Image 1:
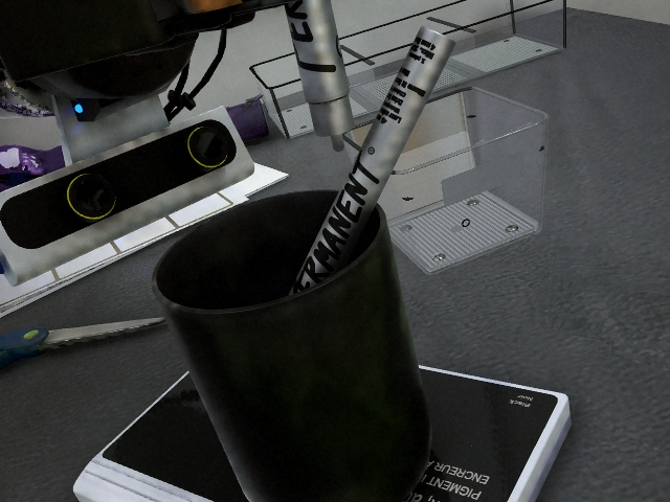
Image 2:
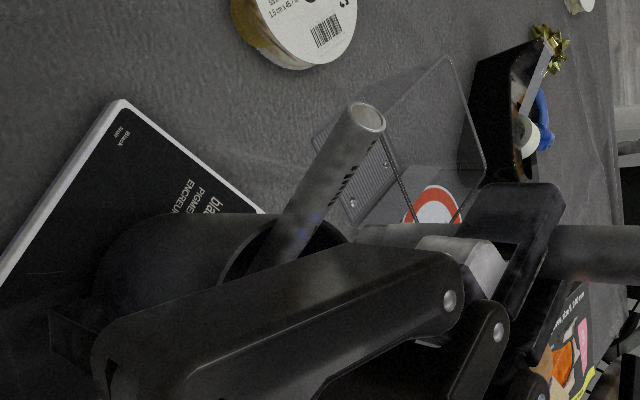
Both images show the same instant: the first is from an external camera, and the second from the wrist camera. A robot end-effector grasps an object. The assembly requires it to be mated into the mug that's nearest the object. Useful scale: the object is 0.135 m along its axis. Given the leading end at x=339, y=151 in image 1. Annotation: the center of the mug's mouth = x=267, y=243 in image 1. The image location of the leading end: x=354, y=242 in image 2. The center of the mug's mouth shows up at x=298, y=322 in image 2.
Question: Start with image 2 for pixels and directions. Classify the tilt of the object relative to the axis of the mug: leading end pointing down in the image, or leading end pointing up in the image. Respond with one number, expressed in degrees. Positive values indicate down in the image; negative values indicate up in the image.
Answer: 0.9

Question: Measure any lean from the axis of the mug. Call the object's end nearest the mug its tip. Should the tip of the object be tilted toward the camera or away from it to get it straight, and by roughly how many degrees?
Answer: Toward the camera, 4.1°
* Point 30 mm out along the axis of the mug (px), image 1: x=241, y=163
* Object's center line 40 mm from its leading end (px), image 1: x=311, y=23
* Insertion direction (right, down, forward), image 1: [0.24, 0.86, 0.45]
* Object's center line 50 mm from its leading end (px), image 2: x=485, y=248
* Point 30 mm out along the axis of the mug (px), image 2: x=358, y=338
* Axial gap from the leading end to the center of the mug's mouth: 26.7 mm
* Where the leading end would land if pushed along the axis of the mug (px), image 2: x=300, y=238
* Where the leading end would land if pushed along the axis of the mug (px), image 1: x=358, y=225
